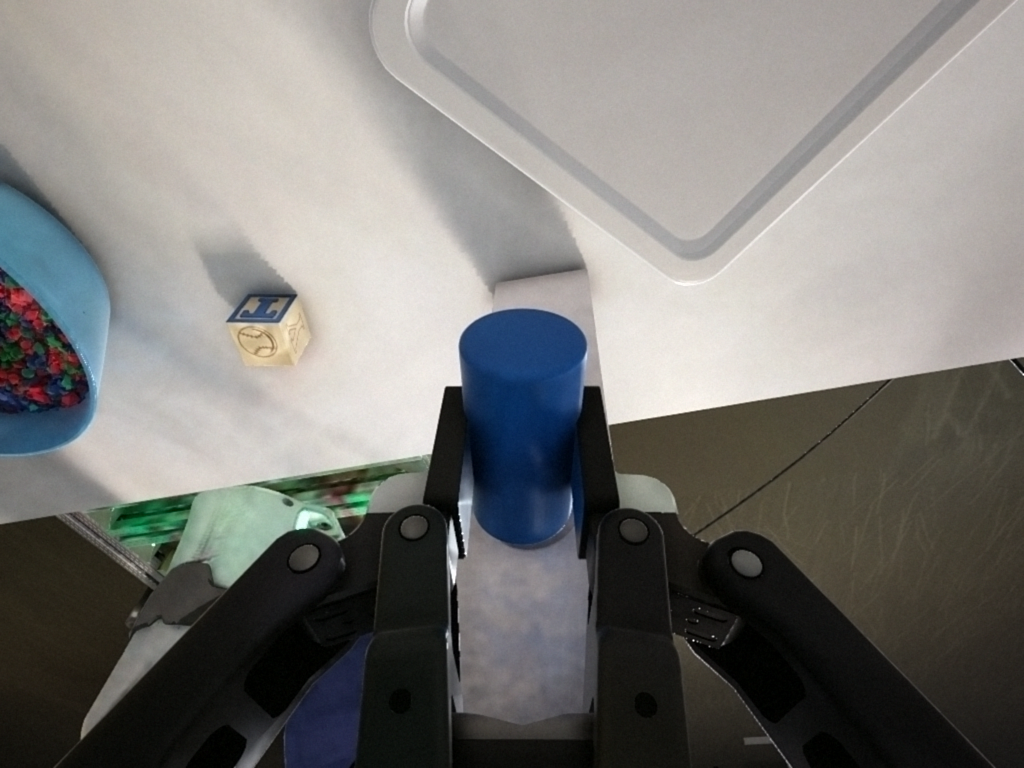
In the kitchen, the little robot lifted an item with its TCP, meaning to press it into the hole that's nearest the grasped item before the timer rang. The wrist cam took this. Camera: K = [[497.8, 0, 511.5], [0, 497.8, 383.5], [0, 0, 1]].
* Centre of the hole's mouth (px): (532, 505)
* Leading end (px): (521, 504)
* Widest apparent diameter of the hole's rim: 97 px
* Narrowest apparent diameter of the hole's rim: 80 px
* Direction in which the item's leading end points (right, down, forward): [0.01, 0.79, 0.61]
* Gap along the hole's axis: 17.4 mm
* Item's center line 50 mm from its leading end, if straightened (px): (480, 375)
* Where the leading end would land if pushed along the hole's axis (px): (532, 536)

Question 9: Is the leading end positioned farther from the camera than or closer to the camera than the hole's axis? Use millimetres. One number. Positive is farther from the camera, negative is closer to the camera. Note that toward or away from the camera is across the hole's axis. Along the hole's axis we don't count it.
-11.3

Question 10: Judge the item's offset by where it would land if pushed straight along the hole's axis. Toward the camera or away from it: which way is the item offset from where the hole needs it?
Toward

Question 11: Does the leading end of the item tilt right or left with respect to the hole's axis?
Left

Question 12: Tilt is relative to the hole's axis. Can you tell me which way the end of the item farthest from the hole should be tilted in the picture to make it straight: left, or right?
Left

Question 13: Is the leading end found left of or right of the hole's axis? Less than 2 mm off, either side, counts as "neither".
Left

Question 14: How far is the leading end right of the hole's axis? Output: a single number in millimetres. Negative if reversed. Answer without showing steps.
-3.0
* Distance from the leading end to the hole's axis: 11.7 mm
